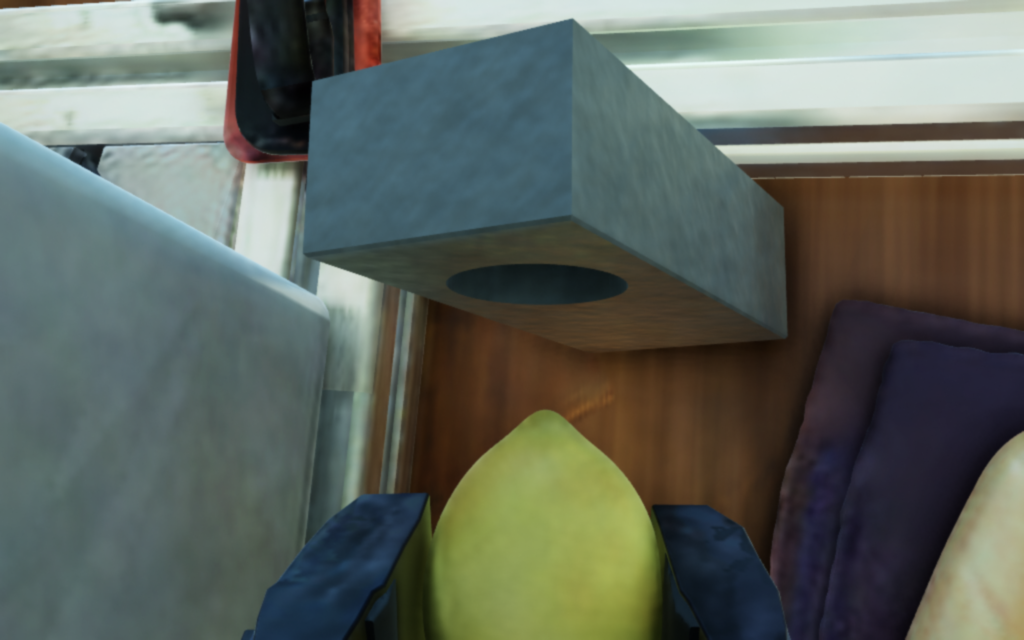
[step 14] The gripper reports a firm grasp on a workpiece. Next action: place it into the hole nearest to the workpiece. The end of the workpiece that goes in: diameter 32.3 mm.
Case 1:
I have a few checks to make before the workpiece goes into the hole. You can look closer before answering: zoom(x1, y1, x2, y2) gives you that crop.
zoom(220, 30, 830, 640)
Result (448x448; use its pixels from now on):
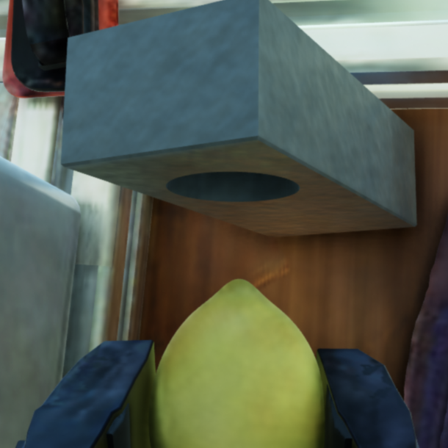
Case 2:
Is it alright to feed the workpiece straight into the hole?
No. Swing the workpiece's back end 12 deg farther from the camera, pivoting on its leading end. Shift the workpiece 1.8 mm left. Then guide it straight in.
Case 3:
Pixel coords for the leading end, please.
[239, 279]
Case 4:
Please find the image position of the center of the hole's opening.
[233, 187]
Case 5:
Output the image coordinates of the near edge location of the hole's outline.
[233, 171]
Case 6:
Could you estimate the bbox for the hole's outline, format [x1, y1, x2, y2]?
[166, 171, 299, 201]
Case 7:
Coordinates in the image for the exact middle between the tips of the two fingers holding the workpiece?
[237, 385]
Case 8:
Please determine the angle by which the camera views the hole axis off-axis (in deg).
77 deg
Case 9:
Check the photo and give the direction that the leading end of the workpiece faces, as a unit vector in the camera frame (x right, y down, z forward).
[0.02, -0.92, 0.39]
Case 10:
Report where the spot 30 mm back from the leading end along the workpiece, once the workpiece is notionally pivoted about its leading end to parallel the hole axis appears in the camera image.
[238, 405]
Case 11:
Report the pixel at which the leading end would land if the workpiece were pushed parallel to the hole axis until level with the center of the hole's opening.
[240, 187]
